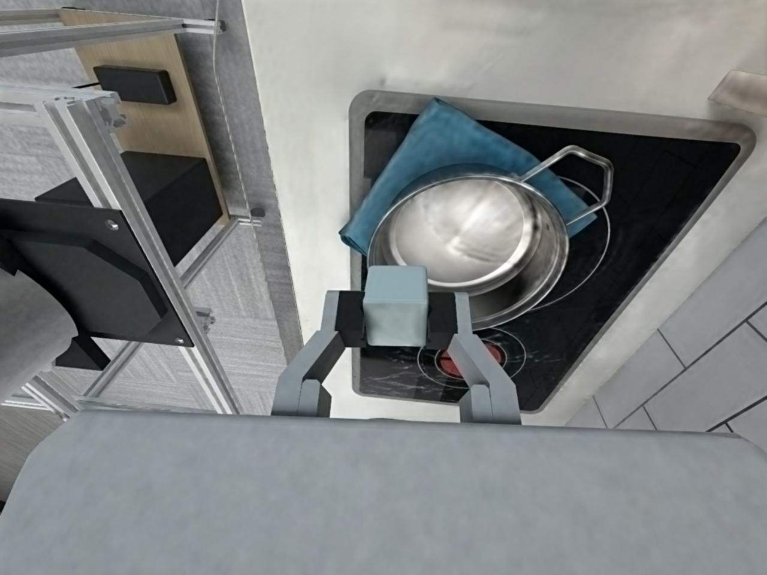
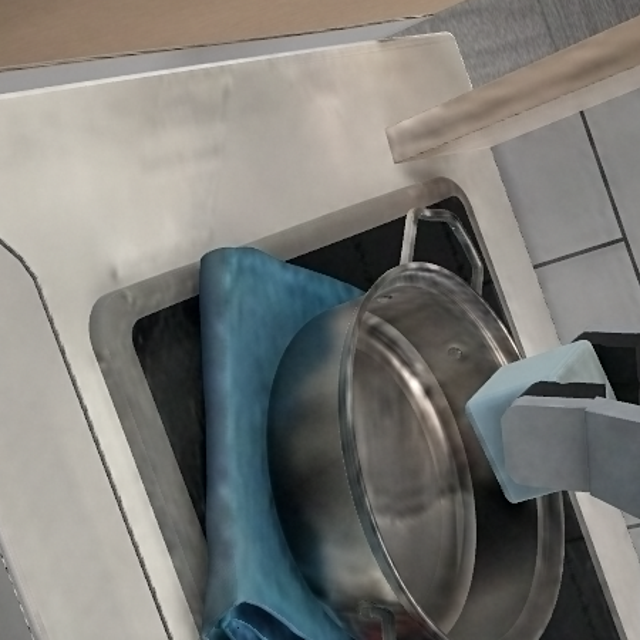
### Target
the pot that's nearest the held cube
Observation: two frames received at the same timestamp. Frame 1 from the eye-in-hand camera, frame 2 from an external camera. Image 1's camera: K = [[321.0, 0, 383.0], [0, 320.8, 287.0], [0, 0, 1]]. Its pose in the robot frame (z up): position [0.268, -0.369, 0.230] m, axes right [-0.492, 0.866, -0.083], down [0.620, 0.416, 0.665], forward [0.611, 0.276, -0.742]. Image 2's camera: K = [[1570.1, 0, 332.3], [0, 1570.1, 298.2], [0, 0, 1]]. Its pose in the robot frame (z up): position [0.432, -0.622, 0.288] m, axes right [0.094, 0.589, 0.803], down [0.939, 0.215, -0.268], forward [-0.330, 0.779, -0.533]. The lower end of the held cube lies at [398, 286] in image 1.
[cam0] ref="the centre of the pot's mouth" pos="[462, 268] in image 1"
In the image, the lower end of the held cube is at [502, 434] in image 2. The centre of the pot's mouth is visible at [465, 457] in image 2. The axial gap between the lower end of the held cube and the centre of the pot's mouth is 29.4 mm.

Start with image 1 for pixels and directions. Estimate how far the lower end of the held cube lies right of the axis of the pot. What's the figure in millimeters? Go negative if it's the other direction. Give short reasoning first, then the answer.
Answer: Leading end at [398, 286], pot at [462, 268]
Gap along the axis ≈ 29.4 mm
Pushed straight in, it lands at [401, 247]
Its miss has a component of 60.2 px left
Scale that way ≈ 1.99 px/mm
Offset = 60.2 / 1.99 = 30.3 mm
Final answer: -30.3
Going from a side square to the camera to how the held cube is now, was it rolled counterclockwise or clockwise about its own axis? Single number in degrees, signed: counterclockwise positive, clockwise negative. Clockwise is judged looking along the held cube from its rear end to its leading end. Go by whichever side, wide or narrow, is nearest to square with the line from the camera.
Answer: 4
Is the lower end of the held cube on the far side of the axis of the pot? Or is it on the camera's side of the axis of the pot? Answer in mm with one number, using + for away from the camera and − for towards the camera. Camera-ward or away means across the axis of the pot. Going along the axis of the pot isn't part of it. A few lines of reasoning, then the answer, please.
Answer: Image 1: leading end at [398, 286], pot at [462, 268]
Image 2: leading end at [502, 434], pot at [465, 457]
Let g be the gap along the axis, d the offset away from image 1's camera, and s the offset to the right in image 1
s ≈ -30.2 mm
In image 1 it looks 3.2 mm out along the axis: 0.63 g + 0.77 d + 0.11 s = 3.2
In image 2 it looks -2.8 mm across the axis (down is positive): 0.92 d - 0.39 s = -2.8
Solving: g = 29.7 mm, d = -15.8 mm
Final answer: -15.8
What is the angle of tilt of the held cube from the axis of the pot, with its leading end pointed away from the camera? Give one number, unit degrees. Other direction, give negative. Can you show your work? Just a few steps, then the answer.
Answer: If it were straight, the held cube would be seen about 42° from end-on
It's seen about 40° from end-on
Its rear end leans 42 - 40 = 2° towards the camera, so its leading end points away from the camera
Final answer: 2
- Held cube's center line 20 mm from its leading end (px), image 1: [396, 319]
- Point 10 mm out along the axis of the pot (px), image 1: [464, 281]
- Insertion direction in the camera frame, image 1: [0.08, -0.67, 0.74]
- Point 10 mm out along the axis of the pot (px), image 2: [500, 448]
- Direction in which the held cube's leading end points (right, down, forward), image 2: [-0.79, 0.30, 0.53]
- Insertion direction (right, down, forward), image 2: [-0.80, 0.27, 0.53]
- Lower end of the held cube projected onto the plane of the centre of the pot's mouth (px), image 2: [392, 463]
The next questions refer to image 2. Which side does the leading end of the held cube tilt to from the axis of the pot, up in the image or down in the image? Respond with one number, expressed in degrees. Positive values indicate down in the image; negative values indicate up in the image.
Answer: 2
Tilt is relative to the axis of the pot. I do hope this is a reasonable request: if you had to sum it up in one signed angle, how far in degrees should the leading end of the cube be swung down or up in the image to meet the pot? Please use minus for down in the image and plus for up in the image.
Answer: +2°
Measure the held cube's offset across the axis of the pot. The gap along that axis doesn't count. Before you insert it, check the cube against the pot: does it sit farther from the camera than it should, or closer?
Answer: Closer
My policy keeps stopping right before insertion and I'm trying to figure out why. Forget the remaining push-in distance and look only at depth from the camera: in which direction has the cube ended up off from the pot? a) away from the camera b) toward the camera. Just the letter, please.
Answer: b
